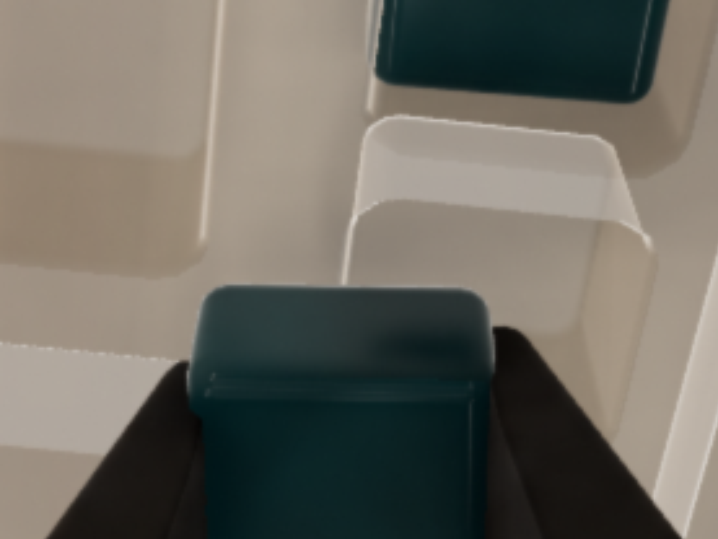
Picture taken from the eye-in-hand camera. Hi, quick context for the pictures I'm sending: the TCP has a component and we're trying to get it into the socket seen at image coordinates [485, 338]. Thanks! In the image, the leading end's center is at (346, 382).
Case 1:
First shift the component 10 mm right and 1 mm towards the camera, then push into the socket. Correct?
Not yet. Roll the component 7° clockwise, as seen from its tail end. Then make that move, and slide it straight in.

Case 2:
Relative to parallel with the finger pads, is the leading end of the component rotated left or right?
Right

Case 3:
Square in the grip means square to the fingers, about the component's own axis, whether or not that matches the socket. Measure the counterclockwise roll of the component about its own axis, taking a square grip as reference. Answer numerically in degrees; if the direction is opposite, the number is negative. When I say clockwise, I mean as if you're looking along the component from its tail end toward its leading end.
1

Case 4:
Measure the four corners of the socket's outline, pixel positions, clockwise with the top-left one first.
(353, 197), (664, 230), (605, 466), (319, 437)

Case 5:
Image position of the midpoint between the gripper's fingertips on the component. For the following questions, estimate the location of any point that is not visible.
(345, 409)

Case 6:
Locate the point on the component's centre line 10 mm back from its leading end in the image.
(341, 495)

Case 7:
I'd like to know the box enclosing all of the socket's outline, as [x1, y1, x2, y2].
[319, 197, 664, 466]

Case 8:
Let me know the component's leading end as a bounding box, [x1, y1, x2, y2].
[201, 271, 488, 486]

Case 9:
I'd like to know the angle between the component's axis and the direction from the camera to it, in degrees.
45°

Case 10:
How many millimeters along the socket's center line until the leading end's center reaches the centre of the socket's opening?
3 mm

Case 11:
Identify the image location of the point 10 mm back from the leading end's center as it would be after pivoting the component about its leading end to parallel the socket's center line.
(342, 496)
